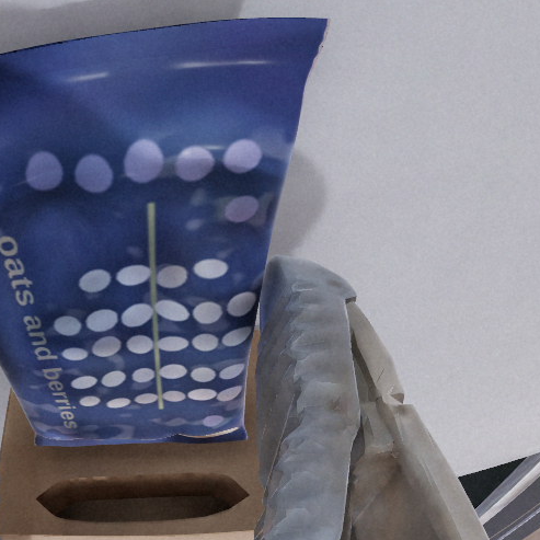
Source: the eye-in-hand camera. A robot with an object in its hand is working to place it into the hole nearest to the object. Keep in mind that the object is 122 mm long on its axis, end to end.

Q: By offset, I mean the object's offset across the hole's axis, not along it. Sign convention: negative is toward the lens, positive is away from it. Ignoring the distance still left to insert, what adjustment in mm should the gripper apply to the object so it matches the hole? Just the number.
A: -14.6

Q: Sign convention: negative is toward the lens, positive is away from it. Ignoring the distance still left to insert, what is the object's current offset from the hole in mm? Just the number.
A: 14.6
